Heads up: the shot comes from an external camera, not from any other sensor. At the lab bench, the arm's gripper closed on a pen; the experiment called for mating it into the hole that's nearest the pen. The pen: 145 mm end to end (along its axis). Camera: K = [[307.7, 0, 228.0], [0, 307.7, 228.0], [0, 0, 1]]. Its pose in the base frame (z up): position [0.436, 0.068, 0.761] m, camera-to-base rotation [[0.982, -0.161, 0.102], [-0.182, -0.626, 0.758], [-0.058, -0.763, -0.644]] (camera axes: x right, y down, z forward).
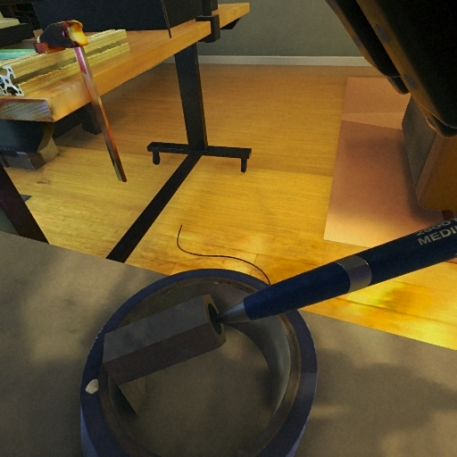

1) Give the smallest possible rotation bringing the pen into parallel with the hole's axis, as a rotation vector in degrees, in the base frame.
[-3, 10, 9]
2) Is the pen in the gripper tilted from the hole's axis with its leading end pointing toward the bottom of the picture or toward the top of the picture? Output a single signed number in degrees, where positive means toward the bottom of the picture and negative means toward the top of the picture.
-2.0
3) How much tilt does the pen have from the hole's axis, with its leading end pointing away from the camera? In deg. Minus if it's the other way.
14.0
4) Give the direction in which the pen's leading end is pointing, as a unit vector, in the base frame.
[-0.87, 0.17, -0.46]
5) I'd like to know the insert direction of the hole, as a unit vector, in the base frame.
[-0.95, 0.00, -0.30]
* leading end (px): [216, 319]
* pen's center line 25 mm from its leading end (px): [277, 298]
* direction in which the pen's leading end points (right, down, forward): [-0.86, 0.39, 0.34]
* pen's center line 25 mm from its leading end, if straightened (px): [278, 295]
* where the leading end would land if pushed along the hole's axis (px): [214, 320]
